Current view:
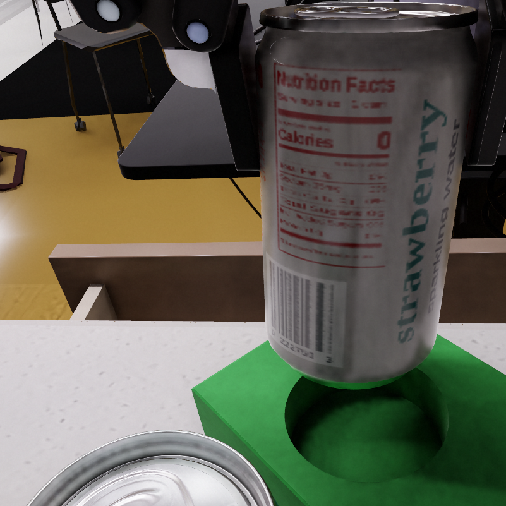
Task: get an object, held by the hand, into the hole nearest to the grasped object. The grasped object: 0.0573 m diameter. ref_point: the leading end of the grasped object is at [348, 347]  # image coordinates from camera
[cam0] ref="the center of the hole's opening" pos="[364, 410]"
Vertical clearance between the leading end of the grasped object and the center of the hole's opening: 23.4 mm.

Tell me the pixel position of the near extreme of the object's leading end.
[349, 391]
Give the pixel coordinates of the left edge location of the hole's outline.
[284, 410]
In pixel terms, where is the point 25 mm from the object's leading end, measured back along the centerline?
[351, 285]
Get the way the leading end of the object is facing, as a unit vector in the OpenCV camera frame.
[0.02, 0.85, 0.53]
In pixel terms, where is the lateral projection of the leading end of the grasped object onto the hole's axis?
[364, 366]
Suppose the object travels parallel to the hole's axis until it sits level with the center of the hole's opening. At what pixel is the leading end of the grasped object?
[349, 391]
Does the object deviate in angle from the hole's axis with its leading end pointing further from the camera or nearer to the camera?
Nearer
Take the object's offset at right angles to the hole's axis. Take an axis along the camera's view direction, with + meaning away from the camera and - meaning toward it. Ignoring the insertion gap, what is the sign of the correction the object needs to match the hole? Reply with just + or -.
-
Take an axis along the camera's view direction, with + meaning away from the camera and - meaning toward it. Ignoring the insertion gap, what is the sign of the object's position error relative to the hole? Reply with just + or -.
+
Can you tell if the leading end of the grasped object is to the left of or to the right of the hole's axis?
Left
